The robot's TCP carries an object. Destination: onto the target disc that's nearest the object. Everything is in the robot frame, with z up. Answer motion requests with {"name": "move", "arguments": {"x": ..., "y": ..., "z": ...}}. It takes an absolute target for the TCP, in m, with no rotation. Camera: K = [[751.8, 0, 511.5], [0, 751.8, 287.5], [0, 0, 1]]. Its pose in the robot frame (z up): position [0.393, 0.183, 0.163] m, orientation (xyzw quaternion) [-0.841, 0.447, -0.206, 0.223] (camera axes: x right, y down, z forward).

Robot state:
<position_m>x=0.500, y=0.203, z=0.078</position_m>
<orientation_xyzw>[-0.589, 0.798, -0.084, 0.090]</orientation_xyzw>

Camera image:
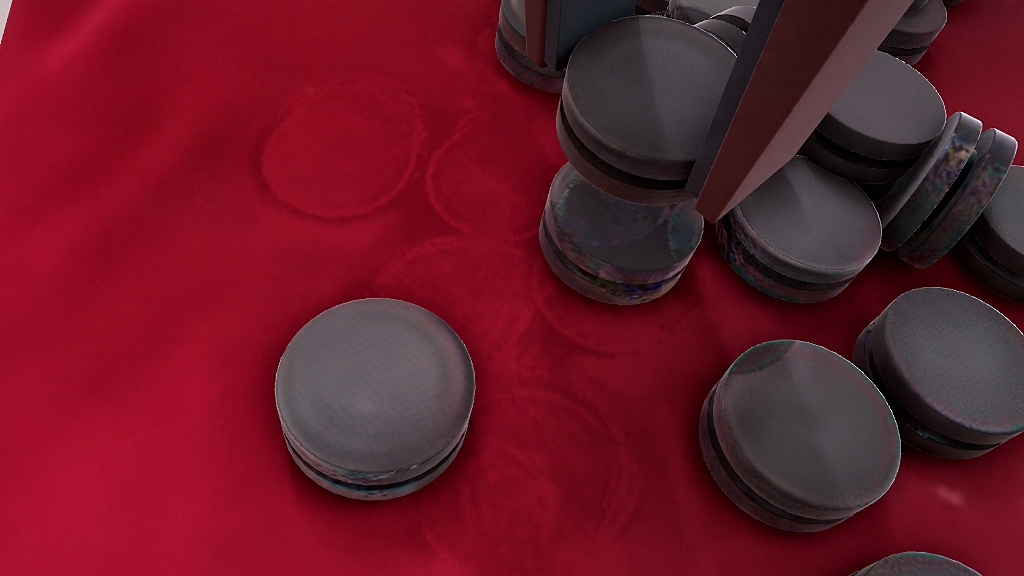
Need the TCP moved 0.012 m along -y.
{"name": "move", "arguments": {"x": 0.500, "y": 0.191, "z": 0.078}}
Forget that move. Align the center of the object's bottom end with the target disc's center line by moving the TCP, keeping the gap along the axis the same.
{"name": "move", "arguments": {"x": 0.501, "y": 0.201, "z": 0.078}}
